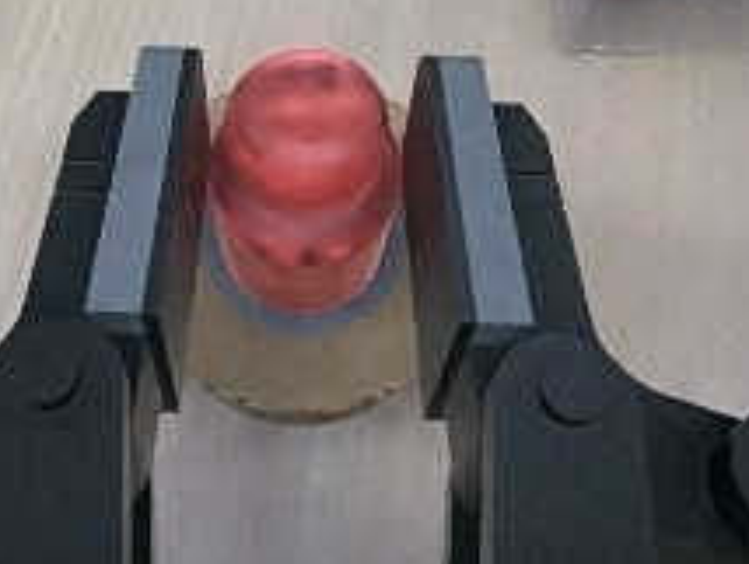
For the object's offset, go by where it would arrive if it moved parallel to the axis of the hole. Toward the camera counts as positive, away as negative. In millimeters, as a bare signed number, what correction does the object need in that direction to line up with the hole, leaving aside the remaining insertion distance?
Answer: -1.7

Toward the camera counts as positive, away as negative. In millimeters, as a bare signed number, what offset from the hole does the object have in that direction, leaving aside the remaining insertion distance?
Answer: 1.7
